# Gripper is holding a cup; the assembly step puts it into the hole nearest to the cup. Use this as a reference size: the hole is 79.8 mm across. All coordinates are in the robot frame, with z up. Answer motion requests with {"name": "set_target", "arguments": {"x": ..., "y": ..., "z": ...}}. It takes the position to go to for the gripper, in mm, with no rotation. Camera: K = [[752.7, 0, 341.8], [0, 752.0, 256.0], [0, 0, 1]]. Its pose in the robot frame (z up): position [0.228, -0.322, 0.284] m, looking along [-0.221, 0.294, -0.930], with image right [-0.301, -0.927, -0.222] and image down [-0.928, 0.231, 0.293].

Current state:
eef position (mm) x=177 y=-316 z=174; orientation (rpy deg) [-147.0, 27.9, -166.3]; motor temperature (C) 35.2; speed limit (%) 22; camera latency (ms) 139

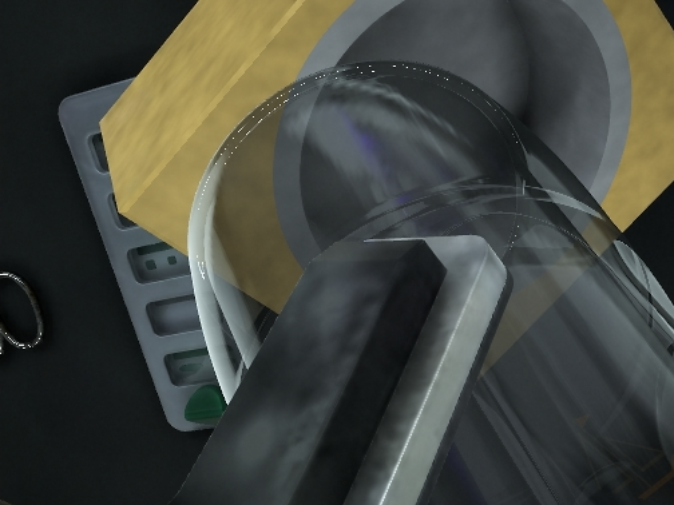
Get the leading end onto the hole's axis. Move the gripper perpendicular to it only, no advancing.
{"name": "set_target", "arguments": {"x": 182, "y": -342, "z": 162}}
